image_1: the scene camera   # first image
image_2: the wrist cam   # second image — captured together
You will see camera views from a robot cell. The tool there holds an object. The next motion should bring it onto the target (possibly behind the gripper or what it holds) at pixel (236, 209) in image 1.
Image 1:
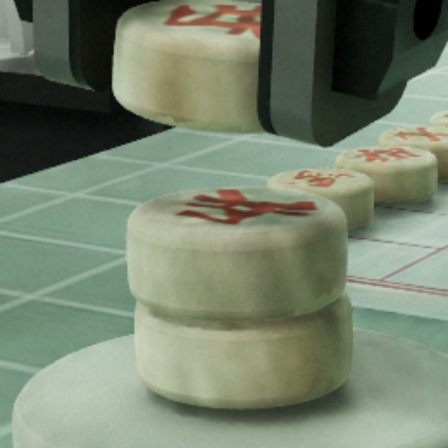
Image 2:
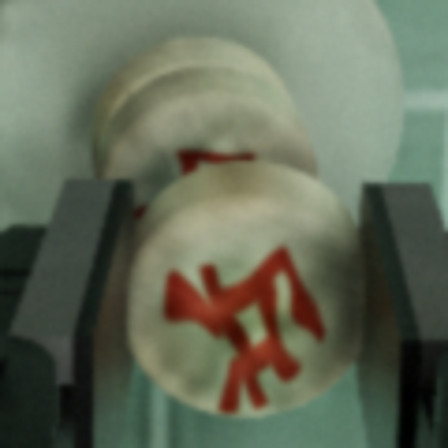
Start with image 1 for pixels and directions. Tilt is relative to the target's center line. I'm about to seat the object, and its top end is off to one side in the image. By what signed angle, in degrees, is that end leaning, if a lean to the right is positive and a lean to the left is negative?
5.8°
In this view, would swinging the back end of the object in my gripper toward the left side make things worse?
No
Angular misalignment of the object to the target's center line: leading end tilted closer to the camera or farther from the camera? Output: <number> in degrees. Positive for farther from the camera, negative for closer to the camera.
3.6
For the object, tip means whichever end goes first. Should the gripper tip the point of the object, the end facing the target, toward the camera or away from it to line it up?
Toward the camera
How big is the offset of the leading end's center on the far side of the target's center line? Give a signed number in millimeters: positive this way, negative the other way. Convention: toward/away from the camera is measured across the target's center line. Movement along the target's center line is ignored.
2.7
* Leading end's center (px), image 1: (221, 106)
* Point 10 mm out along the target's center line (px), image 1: (234, 122)
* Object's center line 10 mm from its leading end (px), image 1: (228, 20)
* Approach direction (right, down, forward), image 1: [0.03, 0.96, 0.26]
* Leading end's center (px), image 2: (246, 263)
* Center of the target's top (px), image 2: (211, 200)
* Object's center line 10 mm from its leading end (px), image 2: (246, 315)
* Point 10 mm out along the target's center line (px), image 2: (219, 245)
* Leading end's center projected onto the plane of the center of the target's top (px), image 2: (235, 211)
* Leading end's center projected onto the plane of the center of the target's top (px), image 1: (223, 203)
